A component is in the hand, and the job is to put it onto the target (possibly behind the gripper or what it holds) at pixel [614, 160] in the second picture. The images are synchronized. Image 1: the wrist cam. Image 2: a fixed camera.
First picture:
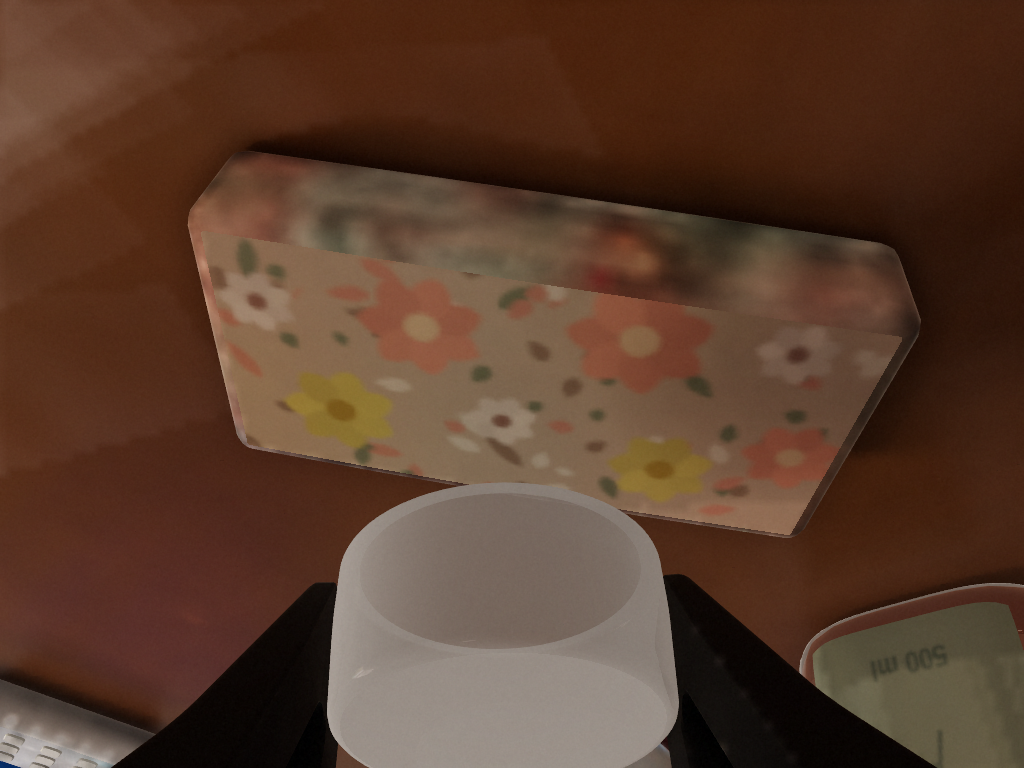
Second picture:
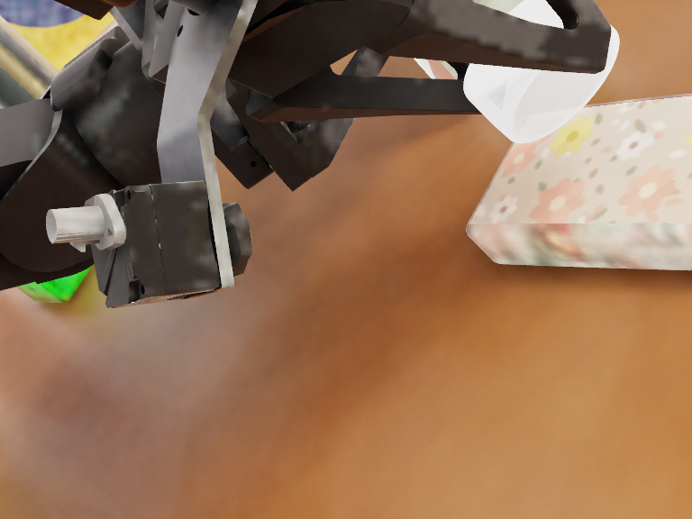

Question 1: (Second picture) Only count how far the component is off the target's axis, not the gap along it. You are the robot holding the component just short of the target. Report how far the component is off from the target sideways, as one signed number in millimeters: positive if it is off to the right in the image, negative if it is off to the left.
+2.0 mm

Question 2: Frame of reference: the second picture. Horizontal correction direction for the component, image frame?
left

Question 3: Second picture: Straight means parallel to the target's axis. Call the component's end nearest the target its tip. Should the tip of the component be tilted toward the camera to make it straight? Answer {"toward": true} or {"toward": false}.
{"toward": false}

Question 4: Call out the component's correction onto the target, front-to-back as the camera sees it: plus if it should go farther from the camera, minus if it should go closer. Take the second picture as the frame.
-1.4 mm

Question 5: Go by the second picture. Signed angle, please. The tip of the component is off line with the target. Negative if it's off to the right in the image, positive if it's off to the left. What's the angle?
-7°

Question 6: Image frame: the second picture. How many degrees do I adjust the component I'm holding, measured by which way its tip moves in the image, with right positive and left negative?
-7°
